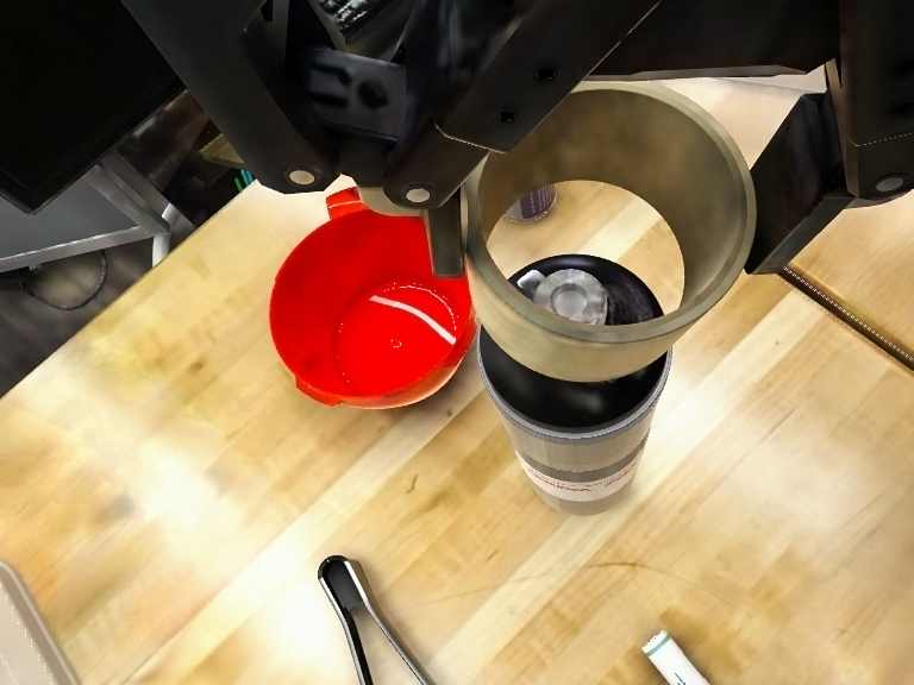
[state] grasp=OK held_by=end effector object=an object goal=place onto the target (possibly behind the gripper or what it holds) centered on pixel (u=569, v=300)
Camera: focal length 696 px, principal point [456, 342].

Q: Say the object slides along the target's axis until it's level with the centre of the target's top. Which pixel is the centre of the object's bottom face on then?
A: [582, 309]
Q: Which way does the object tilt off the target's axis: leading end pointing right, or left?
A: Left
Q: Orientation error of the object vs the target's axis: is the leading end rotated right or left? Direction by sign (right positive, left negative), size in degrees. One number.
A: -6
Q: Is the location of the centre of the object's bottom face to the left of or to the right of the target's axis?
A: Right
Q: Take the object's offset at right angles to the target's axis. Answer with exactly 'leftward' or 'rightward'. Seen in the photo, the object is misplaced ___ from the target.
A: rightward
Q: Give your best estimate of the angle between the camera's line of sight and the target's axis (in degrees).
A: 24°
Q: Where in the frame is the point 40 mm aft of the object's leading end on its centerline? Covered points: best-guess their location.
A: [601, 212]
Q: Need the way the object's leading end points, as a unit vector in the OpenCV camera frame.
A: [0.06, 0.24, 0.97]
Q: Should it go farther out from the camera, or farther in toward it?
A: Farther out from the camera, 3 mm.
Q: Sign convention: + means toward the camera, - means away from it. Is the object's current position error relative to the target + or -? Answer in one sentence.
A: The error is +.
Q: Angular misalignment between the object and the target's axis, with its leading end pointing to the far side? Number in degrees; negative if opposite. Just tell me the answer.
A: 7
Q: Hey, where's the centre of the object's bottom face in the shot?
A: [581, 271]
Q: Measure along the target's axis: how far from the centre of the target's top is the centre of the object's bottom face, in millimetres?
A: 27 mm
